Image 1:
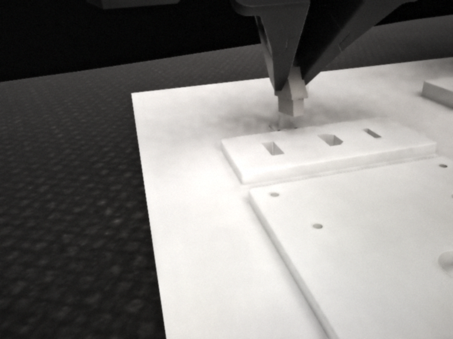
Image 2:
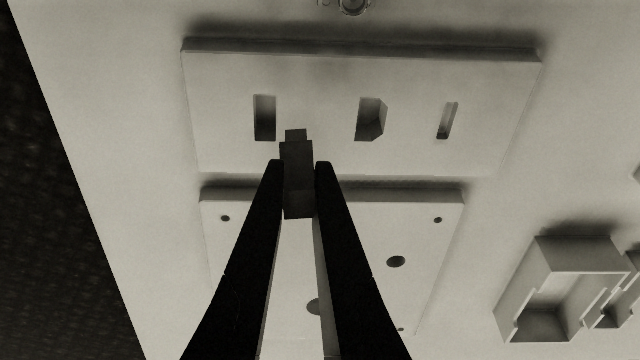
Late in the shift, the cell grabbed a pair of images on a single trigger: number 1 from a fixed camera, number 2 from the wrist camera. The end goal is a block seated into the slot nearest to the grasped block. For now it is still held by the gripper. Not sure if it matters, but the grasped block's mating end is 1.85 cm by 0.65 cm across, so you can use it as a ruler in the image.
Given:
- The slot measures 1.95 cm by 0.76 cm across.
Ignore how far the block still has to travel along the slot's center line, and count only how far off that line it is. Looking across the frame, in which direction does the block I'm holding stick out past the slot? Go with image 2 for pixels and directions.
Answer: To the right.

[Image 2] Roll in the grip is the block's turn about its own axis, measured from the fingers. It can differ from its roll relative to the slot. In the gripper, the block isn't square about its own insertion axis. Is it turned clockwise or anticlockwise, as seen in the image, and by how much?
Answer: anticlockwise, 7.0°

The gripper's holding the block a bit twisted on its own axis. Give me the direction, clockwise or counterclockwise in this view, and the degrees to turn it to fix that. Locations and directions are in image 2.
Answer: Clockwise, 7.0°

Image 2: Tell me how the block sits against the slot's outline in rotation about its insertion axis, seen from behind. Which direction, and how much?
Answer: Counterclockwise, 5.7 degrees

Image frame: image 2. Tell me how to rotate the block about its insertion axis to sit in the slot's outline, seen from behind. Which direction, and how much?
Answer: Clockwise, 5.7 degrees

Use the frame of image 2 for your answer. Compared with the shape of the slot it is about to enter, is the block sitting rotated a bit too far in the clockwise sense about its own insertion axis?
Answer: No

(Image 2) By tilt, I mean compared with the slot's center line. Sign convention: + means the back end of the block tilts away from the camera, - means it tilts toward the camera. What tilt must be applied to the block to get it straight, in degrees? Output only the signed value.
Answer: +7.8

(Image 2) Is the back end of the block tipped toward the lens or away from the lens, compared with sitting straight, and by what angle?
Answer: Toward the lens, 7.8°
